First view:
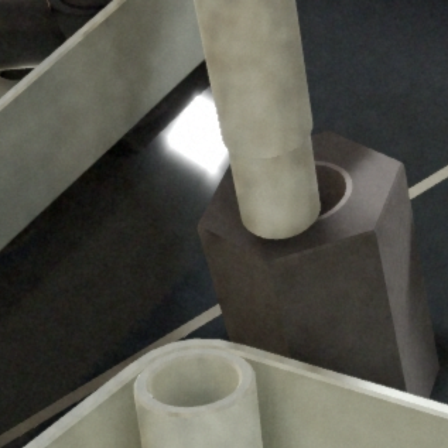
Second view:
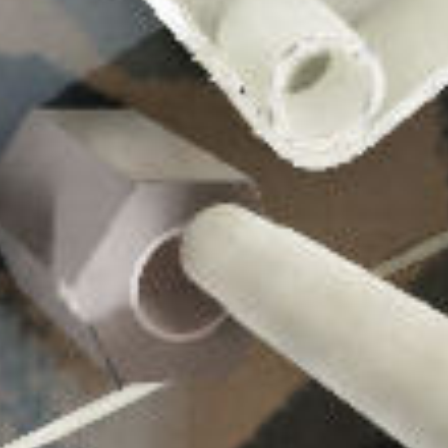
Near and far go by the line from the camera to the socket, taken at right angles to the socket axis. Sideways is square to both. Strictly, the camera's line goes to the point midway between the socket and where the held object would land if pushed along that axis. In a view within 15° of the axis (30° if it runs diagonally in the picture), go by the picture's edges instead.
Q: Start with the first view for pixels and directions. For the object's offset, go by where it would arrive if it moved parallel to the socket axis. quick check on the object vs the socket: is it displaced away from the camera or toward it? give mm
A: toward the camera, 6 mm

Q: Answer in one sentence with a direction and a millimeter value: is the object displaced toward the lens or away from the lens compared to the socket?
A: It is displaced 6 mm toward the lens.

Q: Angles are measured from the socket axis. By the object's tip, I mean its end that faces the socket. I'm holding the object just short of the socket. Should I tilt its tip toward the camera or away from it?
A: Toward the camera.

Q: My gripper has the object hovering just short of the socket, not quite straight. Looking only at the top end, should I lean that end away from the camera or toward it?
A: Away from the camera.

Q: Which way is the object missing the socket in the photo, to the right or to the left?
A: It's missing it to the left.

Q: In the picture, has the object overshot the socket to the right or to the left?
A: It has overshot to the left.

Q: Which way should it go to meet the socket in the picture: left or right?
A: Right

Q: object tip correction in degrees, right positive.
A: 3

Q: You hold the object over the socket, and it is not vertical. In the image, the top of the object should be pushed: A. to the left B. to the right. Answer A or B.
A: A
